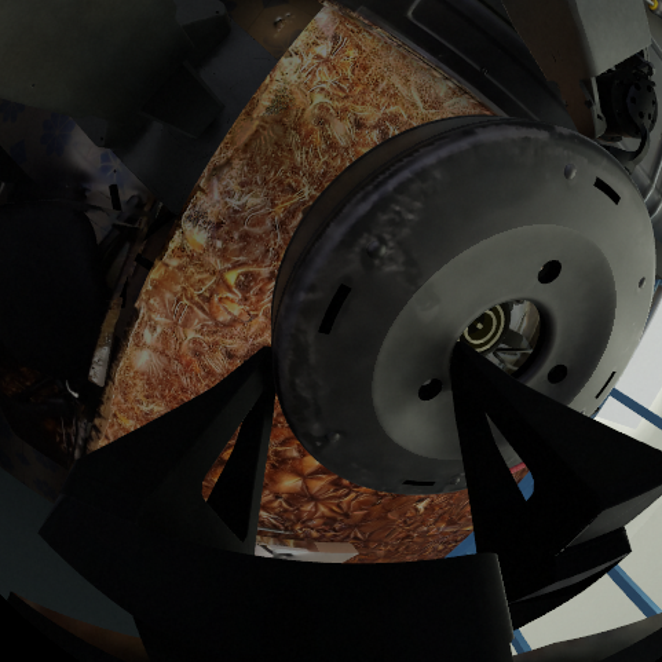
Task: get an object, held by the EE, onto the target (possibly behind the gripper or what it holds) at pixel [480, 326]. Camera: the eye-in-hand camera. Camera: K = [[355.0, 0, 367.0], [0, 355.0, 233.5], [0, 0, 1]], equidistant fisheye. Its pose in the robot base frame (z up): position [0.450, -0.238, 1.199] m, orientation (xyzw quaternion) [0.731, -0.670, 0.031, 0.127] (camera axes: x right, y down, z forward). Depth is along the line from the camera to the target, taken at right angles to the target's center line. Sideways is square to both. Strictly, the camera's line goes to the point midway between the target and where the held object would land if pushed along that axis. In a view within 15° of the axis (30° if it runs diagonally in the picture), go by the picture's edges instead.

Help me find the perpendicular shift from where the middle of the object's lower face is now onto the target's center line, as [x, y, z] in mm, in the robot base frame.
[-8.1, -11.6, 0.0]
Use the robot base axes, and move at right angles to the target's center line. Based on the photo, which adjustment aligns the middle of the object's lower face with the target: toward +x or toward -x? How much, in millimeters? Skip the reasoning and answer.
-x, 8.1 mm
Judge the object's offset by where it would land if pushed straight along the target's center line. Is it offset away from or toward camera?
Toward
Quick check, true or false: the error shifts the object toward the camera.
True
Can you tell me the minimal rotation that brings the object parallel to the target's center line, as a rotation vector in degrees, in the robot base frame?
[2, 8, 0]
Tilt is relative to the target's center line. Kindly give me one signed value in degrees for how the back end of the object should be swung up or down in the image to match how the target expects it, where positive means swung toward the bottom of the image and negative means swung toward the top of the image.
-8°
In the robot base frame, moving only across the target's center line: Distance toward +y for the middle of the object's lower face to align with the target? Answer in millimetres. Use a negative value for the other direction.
-11.6
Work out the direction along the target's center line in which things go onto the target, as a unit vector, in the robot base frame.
[0.00, 0.00, -1.00]
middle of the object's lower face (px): [475, 321]
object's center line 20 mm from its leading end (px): [499, 348]
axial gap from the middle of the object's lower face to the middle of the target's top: 13.4 mm
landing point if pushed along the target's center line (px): [460, 309]
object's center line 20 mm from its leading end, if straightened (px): [502, 341]
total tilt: 8°
